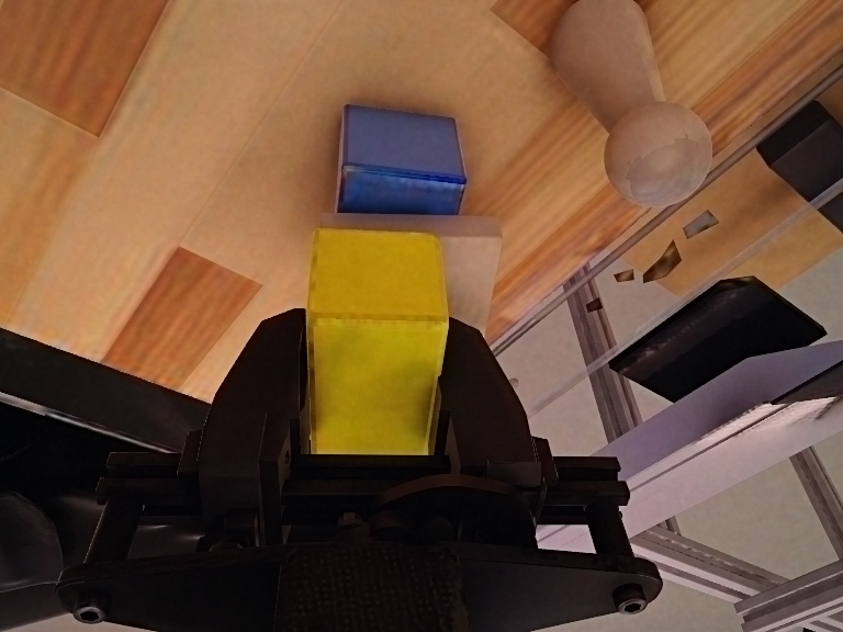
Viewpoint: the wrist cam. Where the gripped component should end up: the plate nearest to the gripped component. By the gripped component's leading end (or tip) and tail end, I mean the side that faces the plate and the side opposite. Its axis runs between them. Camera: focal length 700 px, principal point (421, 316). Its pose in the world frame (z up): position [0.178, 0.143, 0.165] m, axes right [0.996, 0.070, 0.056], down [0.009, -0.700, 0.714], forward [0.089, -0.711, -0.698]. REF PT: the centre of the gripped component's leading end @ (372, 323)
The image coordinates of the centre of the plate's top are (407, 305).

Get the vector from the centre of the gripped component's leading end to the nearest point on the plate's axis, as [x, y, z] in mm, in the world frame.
[8.9, 1.9, 0.0]
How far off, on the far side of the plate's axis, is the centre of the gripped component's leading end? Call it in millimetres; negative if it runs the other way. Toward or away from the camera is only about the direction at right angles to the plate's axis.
1
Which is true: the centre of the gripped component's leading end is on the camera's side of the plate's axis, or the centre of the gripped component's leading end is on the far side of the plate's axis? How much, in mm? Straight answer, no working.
far side, 1 mm
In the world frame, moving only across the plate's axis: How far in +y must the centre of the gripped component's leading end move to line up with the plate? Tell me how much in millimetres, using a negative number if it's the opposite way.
2
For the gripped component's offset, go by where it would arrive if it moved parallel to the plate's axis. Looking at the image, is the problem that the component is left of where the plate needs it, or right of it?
It's left of it.
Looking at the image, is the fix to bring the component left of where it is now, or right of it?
The fix is to bring it right.
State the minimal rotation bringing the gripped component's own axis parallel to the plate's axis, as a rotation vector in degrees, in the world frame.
[1, 1, 0]
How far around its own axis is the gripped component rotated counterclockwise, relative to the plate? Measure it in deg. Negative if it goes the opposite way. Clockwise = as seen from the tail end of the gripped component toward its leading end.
-1
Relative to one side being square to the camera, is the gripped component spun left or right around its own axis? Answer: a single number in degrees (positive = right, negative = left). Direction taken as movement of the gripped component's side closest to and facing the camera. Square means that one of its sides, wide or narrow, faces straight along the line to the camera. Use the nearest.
2
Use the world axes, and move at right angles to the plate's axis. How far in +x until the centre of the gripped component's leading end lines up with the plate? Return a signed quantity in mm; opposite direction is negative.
9
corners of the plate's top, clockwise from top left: (317, 233), (505, 237), (480, 364), (323, 363)
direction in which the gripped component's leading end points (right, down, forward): [-0.05, -0.70, 0.71]
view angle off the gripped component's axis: 45°
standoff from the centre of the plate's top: 5 mm
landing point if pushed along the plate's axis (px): (372, 310)
